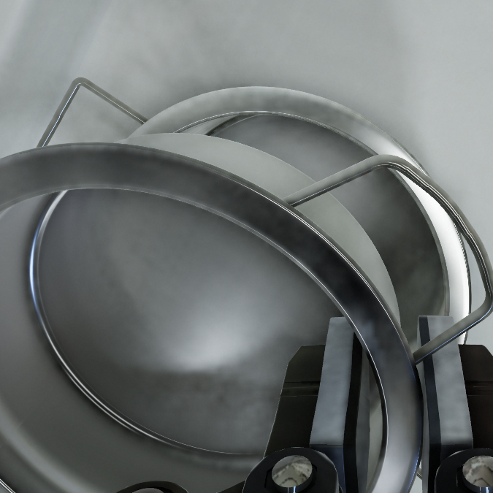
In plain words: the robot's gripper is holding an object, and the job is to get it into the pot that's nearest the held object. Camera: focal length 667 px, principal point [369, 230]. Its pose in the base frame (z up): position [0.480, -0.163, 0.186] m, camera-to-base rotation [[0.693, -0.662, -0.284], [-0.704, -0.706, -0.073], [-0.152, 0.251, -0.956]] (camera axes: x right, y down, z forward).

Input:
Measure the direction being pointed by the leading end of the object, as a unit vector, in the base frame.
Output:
[0.13, 0.14, -0.98]

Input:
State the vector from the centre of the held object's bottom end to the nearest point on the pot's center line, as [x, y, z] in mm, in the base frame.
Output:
[5.0, -5.8, 0.0]

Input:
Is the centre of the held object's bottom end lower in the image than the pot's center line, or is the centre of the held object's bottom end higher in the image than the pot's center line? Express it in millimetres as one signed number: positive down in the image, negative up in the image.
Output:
-1

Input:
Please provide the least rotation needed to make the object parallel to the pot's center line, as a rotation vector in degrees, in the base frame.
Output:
[-8, 7, 0]

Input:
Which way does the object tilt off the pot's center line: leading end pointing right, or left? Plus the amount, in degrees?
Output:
0 deg

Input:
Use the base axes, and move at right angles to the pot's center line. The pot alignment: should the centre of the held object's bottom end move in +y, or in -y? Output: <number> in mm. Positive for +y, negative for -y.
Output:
-6

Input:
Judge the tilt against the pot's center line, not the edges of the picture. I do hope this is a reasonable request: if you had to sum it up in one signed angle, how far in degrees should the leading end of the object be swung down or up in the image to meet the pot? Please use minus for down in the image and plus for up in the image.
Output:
-11°

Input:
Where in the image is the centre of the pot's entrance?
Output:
[265, 295]

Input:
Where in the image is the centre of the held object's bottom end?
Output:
[209, 316]

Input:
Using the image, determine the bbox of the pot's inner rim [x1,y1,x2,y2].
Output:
[99, 114, 446, 453]

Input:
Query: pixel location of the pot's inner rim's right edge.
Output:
[446, 305]

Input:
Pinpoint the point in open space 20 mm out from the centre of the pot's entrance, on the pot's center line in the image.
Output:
[236, 327]

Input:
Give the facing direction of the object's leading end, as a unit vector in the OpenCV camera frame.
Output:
[0.14, -0.43, 0.89]

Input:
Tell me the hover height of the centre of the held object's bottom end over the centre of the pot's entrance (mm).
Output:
16 mm

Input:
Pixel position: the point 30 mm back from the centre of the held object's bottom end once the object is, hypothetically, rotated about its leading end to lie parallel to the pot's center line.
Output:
[145, 379]

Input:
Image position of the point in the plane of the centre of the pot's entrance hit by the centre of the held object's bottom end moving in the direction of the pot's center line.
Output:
[234, 291]

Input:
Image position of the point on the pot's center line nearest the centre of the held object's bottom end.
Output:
[243, 320]
